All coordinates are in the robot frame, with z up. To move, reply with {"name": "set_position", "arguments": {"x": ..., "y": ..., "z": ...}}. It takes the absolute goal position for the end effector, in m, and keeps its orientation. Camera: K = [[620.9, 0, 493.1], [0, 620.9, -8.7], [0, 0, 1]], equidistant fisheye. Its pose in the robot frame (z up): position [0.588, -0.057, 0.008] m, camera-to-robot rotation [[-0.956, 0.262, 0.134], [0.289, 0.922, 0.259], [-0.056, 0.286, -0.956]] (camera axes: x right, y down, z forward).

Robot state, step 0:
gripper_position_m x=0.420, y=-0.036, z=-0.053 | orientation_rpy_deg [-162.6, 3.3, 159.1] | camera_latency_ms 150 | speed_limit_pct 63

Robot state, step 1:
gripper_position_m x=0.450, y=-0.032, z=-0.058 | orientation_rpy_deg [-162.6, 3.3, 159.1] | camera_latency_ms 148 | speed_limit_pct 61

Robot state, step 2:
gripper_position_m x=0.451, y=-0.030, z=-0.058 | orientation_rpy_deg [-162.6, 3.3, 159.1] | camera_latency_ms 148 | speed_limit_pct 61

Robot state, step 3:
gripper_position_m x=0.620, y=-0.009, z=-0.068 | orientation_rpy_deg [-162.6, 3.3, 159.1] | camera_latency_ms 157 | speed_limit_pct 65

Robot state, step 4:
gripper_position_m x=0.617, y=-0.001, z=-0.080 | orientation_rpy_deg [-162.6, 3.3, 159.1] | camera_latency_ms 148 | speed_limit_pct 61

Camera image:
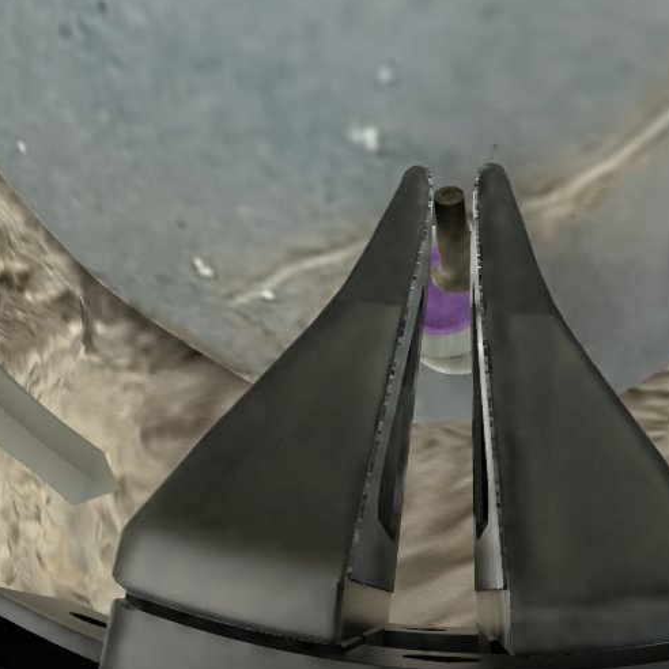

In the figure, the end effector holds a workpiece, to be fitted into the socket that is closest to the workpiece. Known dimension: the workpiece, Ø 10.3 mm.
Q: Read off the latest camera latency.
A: 148 ms
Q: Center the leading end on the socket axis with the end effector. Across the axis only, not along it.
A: {"name": "set_position", "arguments": {"x": 0.621, "y": -0.001, "z": -0.079}}
